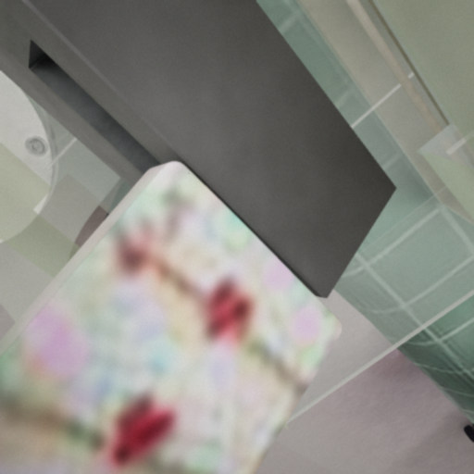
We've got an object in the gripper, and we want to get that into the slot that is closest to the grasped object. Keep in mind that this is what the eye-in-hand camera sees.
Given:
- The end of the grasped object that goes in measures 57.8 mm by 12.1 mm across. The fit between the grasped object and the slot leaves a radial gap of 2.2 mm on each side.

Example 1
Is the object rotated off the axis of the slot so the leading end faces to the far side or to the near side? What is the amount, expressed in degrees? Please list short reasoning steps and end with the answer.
If it were straight, the object would be seen about 73° from end-on
It's seen about 75° from end-on
Its back end leans 75 - 73 = 2° to the far side, so its leading end points to the near side
Answer: near side, 2°
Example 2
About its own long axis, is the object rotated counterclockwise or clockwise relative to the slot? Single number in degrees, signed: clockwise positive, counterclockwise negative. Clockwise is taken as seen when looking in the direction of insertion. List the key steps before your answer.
Across its leading end, its midline runs from (165, 159) to (329, 316)
Matched to the slot, that would run from (165, 159) to (330, 316)
So it's rolled about 1° clockwise
Answer: +1
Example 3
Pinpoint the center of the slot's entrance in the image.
(145, 163)
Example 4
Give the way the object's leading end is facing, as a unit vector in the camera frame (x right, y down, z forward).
[0.58, -0.77, 0.25]
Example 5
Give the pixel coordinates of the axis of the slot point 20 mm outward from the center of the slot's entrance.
(87, 229)
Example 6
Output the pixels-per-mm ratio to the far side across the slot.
1.4
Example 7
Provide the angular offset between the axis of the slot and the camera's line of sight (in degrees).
74°
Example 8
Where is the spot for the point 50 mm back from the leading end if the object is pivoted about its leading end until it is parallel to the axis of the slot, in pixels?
(111, 449)
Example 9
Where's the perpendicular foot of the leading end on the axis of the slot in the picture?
(144, 165)
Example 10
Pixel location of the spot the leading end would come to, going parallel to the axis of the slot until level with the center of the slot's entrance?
(258, 245)
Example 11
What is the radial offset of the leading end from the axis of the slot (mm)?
32.2 mm
